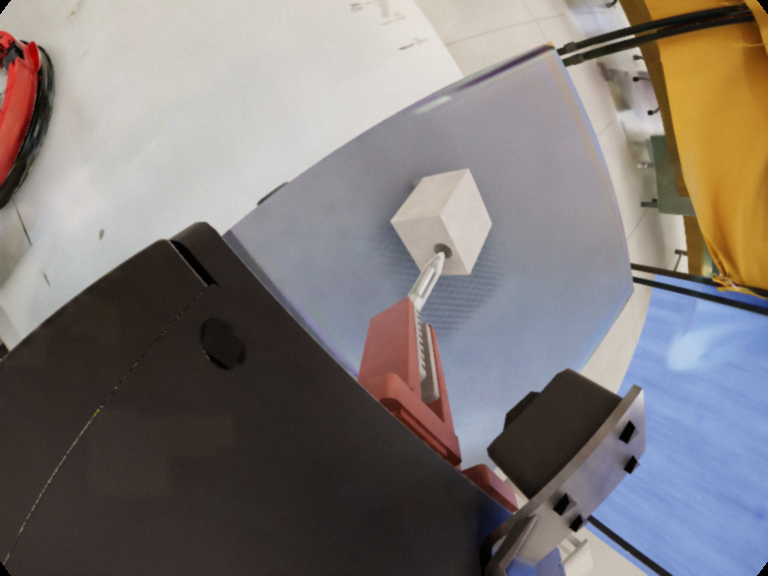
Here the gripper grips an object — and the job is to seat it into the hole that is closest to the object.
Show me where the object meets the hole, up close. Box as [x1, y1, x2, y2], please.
[390, 210, 490, 310]
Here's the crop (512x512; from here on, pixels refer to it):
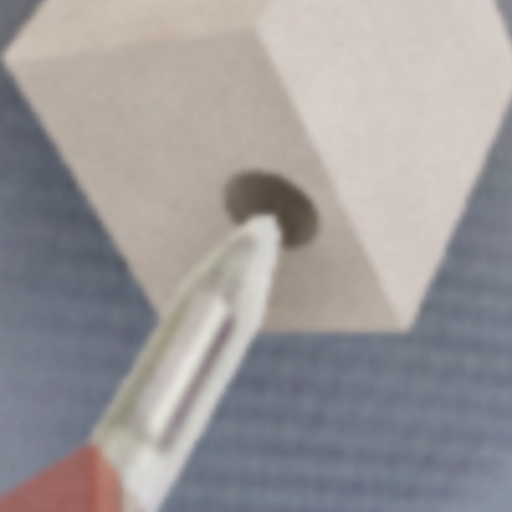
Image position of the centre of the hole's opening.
x=271, y=210
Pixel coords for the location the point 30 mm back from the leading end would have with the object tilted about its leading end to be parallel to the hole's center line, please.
x=144, y=442
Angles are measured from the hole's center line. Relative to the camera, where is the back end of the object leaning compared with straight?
Toward the camera
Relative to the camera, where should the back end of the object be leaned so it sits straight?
Away from the camera
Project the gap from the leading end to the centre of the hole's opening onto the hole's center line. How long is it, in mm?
5.6 mm
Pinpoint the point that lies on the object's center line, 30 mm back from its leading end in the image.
x=152, y=423
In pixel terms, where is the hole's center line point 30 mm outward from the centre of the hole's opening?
x=152, y=423
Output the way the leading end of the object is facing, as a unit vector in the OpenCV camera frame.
[0.46, -0.67, 0.58]
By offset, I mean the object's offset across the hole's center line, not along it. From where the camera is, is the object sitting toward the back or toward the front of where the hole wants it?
front
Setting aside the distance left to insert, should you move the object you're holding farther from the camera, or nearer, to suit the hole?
Farther
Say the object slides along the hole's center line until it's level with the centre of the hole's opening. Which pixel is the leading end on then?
x=290, y=181
